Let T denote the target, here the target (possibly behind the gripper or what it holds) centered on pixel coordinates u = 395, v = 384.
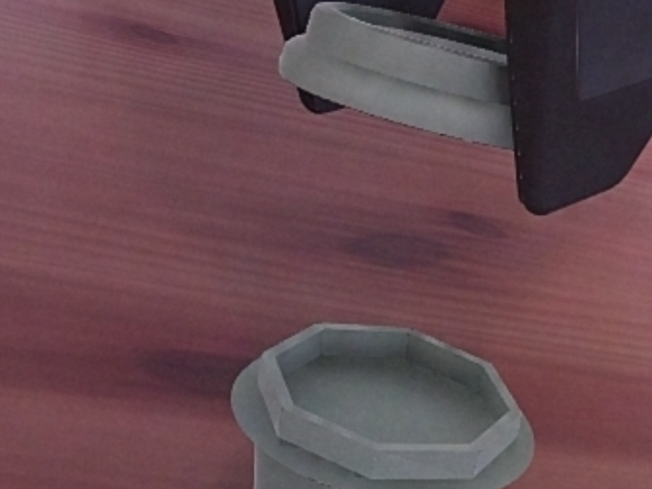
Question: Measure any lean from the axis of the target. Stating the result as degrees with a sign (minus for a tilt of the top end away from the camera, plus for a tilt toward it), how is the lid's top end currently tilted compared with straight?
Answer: -9.4°
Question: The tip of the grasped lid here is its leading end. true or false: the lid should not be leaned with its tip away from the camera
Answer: false
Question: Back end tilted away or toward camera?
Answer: away
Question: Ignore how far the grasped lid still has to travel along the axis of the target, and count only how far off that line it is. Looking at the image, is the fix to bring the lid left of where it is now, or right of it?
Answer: The fix is to bring it left.
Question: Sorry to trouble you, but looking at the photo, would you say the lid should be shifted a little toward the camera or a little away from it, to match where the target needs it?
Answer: toward
